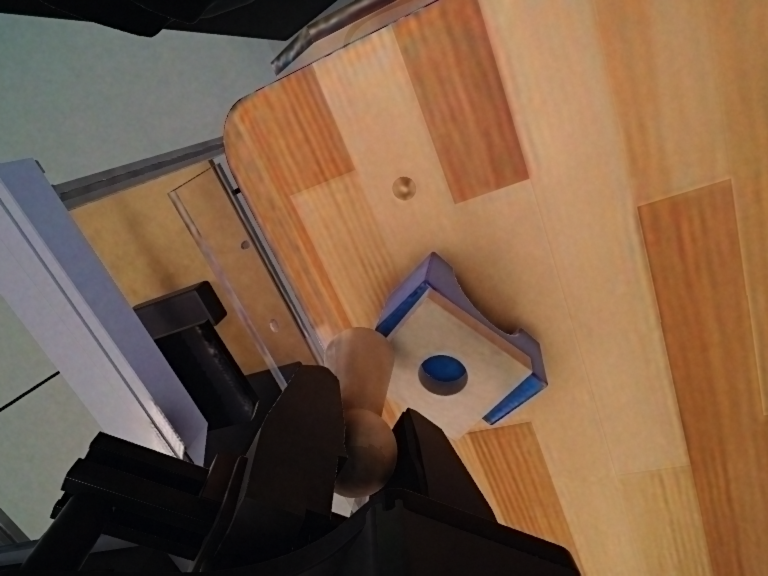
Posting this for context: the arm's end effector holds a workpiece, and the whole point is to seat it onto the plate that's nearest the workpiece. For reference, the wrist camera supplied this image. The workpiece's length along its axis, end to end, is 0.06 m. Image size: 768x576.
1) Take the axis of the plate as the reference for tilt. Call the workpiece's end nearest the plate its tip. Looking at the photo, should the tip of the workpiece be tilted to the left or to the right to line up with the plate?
To the right.

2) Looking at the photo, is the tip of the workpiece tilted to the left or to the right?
To the left.

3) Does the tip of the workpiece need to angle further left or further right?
Further right

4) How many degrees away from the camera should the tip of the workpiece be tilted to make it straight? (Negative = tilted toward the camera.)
-11°

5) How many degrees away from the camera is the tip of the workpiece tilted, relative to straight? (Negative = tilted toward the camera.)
11°

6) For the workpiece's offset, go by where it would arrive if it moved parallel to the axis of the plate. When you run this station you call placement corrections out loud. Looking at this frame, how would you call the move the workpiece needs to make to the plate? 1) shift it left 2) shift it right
2

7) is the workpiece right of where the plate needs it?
no

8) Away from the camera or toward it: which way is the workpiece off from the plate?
toward

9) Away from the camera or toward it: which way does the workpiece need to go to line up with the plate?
away

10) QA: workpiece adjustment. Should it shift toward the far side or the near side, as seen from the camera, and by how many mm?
Far side, 3.6 mm
